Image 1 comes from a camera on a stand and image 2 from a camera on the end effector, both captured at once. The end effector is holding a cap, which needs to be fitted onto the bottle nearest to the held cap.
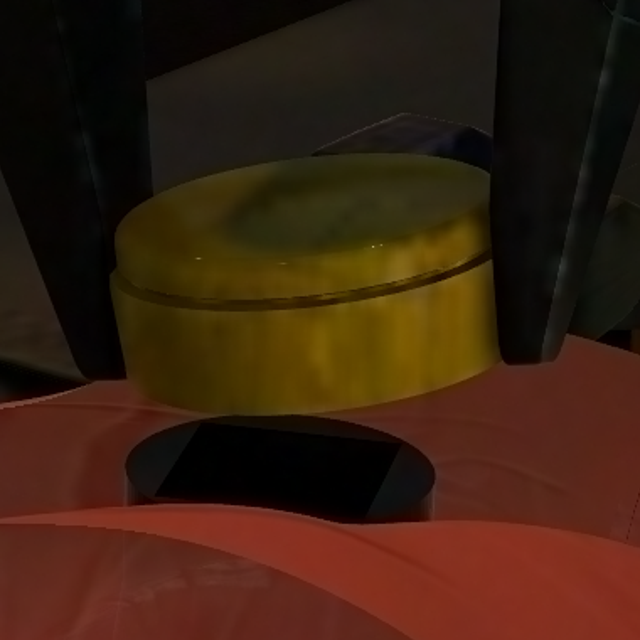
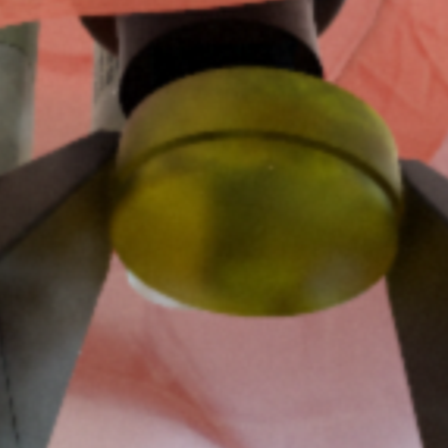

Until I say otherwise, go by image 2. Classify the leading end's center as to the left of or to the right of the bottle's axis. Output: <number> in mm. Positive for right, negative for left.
4.0
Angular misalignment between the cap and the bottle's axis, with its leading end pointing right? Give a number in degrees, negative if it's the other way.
9
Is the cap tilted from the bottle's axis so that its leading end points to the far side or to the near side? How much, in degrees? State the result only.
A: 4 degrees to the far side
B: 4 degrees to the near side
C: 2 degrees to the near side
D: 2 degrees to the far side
D
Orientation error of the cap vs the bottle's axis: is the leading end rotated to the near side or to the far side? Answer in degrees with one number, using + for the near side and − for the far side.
-2
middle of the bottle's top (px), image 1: [280, 468]
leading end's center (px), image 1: [325, 349]
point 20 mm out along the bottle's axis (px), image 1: [288, 279]
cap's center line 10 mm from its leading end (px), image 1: [313, 252]
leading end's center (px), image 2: [258, 164]
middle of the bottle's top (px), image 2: [222, 93]
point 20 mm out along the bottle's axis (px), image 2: [234, 203]
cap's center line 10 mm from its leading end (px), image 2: [254, 222]
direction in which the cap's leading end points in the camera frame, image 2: [0.02, -0.76, 0.65]
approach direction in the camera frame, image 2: [-0.14, -0.77, 0.62]
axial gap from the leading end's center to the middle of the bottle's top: 13.3 mm
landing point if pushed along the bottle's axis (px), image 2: [248, 93]
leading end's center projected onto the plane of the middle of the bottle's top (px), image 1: [319, 474]
